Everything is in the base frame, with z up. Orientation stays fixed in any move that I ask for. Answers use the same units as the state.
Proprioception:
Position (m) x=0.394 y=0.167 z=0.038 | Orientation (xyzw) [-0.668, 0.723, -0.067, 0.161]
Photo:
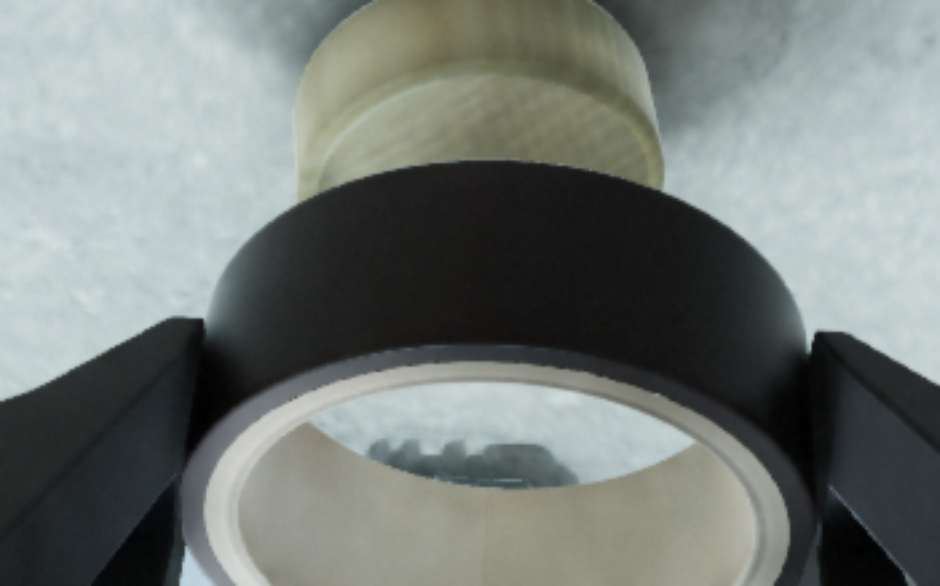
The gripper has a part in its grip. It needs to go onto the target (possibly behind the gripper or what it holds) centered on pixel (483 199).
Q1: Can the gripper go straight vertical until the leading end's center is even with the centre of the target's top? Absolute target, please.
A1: x=0.394 y=0.167 z=0.021
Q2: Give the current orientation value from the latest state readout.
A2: [-0.668, 0.723, -0.067, 0.161]
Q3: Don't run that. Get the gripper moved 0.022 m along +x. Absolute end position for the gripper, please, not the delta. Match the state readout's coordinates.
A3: x=0.416 y=0.167 z=0.038
